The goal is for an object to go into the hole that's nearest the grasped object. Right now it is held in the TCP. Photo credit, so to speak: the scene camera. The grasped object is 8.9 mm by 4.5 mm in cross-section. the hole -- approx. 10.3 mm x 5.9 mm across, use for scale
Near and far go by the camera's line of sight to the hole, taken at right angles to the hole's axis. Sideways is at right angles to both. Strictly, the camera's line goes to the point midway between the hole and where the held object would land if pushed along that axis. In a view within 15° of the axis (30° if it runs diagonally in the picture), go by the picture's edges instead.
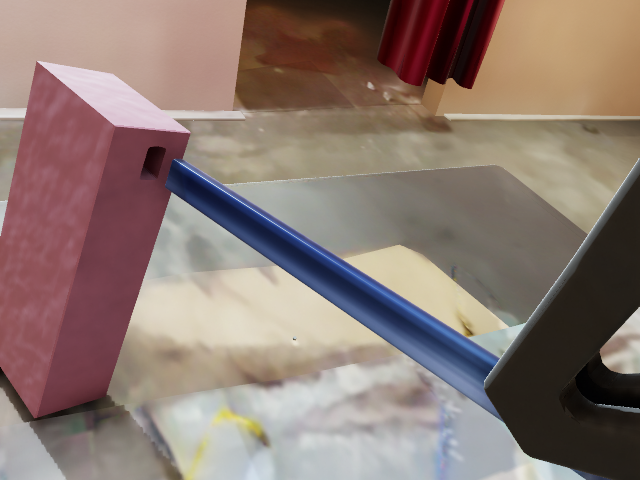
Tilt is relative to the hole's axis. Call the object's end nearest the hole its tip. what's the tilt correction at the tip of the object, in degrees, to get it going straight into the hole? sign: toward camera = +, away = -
+4.3°
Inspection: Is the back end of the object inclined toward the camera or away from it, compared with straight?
The back end is inclined 4.3° toward the camera.
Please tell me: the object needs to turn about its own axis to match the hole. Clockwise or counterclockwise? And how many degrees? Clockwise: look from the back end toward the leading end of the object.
counterclockwise, 2.8°
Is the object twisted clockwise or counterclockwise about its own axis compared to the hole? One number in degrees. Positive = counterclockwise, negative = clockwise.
-2.8
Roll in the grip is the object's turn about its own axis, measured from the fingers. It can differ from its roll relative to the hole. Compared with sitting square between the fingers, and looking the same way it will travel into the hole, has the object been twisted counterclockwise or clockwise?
clockwise
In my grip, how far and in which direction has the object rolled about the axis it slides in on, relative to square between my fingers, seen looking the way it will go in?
17.7° clockwise
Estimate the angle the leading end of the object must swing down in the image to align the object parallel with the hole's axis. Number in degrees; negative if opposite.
-4.2
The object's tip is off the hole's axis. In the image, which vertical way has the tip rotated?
Down
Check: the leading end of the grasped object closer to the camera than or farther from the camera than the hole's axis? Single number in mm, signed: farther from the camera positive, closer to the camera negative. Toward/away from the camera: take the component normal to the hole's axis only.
4.2
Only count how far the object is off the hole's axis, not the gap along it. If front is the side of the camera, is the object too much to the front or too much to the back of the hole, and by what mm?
Too much to the back, 4.2 mm.
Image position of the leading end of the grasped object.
(174, 173)
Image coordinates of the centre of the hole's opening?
(153, 163)
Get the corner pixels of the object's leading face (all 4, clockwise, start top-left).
(172, 157), (185, 159), (177, 188), (163, 187)
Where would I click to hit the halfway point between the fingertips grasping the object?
(514, 407)
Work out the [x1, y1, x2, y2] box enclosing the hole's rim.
[138, 145, 167, 180]
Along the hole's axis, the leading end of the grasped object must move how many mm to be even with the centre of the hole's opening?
4.5 mm
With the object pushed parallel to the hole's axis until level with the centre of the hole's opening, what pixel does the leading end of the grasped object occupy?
(165, 165)
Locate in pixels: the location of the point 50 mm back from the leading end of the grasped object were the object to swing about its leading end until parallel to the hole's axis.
(296, 273)
